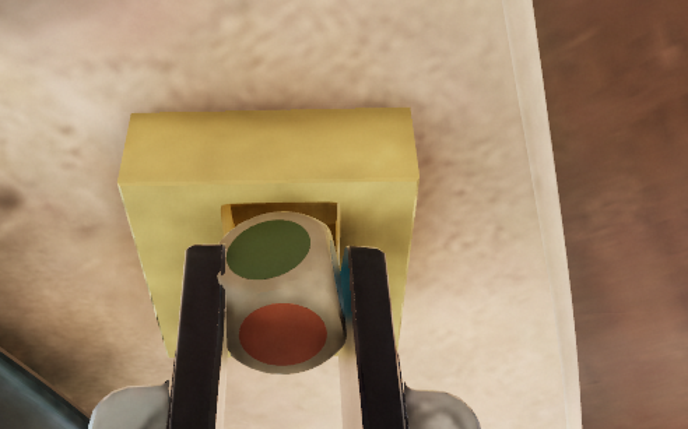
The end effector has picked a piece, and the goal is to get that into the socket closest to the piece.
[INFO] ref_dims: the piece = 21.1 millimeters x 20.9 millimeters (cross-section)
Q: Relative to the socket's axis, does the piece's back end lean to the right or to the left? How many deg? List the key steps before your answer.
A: Leading end at (281, 253)
20 mm back along its center line: (282, 329)
If it were straight, that would be at (279, 345)
The difference has a component of 2.3 px to the right
At about 5.84 px/mm, that's 2.3 / 5.84 = 0.4 mm
Its back end leans asin(0.4 / 20) = 1° that way, so its leading end points to the left
Final answer: right, 1°

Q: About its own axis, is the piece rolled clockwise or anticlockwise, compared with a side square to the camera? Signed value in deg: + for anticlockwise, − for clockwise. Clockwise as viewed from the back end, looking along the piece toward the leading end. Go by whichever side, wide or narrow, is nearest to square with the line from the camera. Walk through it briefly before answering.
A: Across its leading end, its midline runs from (228, 262) to (334, 243)
Square to the camera, that would run from (226, 253) to (335, 252)
So it's rolled about 13° anticlockwise
Final answer: 13

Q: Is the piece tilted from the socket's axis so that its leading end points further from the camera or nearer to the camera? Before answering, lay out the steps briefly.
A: If it were straight, the piece would be seen about 53° from end-on
It's seen about 41° from end-on
Its back end leans 53 - 41 = 12° nearer to the camera, so its leading end points further from the camera
Final answer: further

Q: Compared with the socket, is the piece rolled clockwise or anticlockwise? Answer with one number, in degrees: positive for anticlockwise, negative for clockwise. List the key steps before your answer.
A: Across its leading end, its midline runs from (228, 262) to (334, 243)
Matched to the socket, that would run from (226, 255) to (335, 250)
So it's rolled about 11° anticlockwise
Final answer: 11

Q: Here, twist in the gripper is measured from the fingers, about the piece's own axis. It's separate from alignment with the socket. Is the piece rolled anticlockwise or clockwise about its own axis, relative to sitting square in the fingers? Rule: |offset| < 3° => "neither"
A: anticlockwise

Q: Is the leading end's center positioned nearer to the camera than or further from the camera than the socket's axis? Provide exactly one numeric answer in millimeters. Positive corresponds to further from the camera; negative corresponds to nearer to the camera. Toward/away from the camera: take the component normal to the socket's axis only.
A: -0.1
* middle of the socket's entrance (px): (282, 240)
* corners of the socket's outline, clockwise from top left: (218, 203), (340, 201), (339, 273), (229, 275)
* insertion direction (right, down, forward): [0.01, -0.75, 0.66]
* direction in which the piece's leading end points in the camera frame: [-0.01, -0.59, 0.81]
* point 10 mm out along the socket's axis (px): (281, 283)
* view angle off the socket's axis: 52°
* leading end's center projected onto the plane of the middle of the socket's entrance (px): (281, 240)
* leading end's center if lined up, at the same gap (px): (281, 253)
